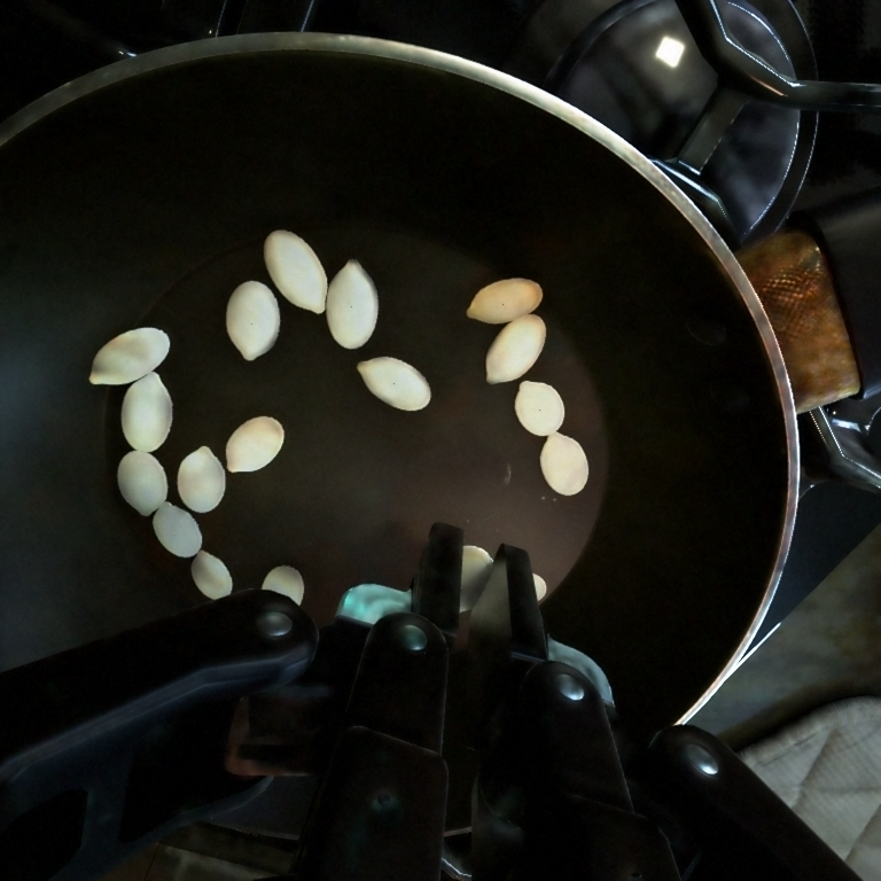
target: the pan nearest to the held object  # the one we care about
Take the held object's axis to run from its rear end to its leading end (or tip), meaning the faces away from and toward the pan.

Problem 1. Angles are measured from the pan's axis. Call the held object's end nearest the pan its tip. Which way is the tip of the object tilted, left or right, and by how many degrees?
Right, 8.7 degrees
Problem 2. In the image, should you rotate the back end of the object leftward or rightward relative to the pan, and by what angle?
Rightward, 8.7°
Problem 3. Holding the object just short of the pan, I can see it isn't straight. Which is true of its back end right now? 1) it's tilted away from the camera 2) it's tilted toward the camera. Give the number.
1
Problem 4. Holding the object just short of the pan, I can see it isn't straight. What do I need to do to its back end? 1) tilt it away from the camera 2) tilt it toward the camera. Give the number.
2
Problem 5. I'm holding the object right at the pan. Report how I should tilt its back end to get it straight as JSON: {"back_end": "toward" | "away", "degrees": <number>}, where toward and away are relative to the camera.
{"back_end": "toward", "degrees": 9.1}
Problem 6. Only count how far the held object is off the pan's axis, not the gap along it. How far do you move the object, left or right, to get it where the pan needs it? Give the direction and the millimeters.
27.1 mm left
